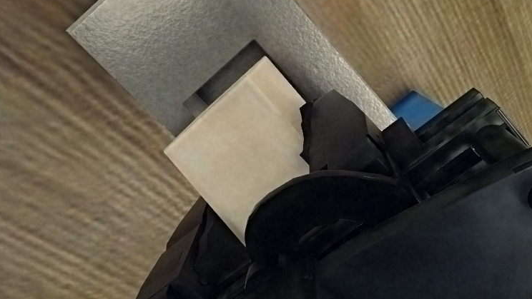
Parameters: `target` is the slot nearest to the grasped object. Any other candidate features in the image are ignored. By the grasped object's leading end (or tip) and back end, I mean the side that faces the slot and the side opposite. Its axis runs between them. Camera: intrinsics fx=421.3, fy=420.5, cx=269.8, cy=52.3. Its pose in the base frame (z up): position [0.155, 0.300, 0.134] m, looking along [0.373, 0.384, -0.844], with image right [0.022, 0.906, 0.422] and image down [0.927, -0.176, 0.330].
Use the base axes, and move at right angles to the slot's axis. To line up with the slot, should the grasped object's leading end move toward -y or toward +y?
-y
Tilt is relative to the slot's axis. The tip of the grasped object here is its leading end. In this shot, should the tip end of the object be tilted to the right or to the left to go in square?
It should be tilted to the left.
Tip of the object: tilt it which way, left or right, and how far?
10° to the left
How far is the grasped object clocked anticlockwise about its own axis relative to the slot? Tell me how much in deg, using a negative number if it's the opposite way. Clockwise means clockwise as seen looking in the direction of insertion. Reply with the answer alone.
1
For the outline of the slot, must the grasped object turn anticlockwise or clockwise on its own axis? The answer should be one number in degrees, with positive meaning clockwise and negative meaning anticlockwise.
1
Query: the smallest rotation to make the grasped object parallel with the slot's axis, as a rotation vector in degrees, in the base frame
[-11, 6, 1]
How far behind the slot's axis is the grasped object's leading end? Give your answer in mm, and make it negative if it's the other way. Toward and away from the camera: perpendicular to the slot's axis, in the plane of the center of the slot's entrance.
4.1
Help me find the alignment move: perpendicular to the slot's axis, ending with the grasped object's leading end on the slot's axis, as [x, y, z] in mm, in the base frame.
[-3.6, -2.8, -1.7]
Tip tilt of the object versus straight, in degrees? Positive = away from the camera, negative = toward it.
+7°
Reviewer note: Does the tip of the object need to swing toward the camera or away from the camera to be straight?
The tip needs to swing 7° toward the camera.
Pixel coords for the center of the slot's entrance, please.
(282, 140)
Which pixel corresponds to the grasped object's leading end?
(295, 161)
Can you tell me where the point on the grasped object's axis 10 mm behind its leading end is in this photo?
(291, 174)
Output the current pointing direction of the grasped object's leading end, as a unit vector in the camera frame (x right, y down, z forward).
[0.15, -0.13, 0.98]
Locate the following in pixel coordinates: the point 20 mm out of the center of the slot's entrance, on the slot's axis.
(288, 171)
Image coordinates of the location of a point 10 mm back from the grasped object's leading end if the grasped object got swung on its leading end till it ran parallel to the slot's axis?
(298, 177)
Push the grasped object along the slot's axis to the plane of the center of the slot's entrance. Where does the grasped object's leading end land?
(292, 150)
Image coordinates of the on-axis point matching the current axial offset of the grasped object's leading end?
(284, 150)
